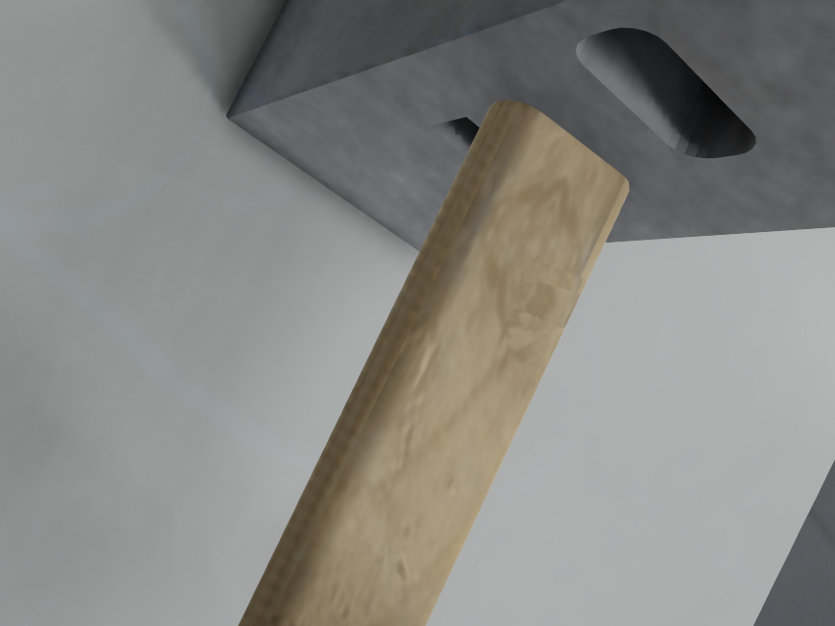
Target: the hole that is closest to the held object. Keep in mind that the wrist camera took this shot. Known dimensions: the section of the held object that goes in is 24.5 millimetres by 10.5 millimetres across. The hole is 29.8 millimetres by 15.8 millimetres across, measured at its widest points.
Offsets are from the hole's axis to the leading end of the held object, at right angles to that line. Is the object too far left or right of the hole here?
left
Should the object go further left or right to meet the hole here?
right
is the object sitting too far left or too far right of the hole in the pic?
too far left
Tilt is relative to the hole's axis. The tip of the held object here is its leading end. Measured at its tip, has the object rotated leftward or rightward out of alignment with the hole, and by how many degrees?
Rightward, 2.6°
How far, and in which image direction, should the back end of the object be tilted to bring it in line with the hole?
2.6° to the right
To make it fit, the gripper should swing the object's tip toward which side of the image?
Left
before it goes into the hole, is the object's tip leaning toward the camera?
yes
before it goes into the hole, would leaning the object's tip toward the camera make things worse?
yes
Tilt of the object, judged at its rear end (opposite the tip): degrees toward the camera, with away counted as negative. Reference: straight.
-8.1°
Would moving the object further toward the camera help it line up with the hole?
Yes
